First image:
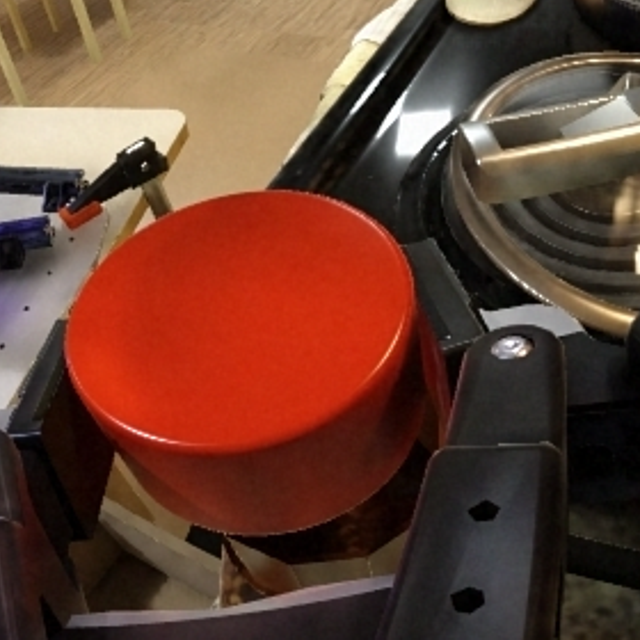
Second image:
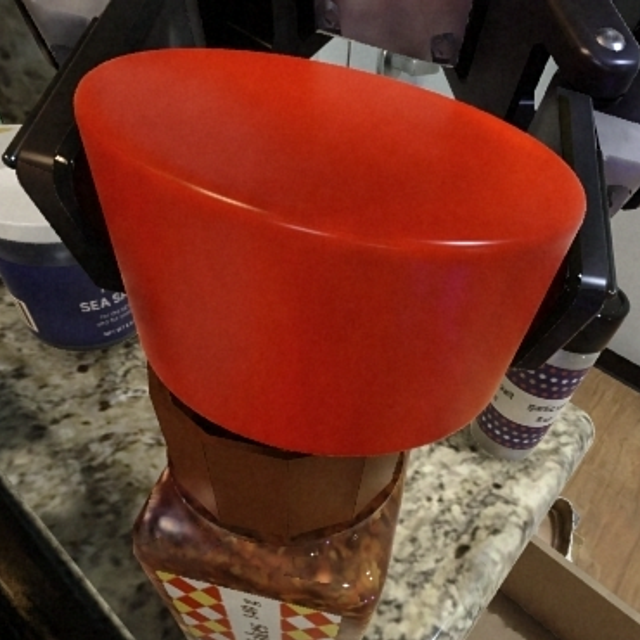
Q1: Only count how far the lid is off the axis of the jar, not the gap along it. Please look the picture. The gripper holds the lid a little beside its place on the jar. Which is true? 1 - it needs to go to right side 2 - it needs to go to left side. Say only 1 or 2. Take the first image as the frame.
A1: 1
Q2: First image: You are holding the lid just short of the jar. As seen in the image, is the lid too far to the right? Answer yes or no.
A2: No
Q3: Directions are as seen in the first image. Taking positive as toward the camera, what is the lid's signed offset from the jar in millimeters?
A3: -5.4 mm
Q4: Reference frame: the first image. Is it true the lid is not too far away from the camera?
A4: No
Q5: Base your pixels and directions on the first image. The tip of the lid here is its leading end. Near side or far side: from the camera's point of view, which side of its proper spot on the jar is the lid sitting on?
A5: Far side
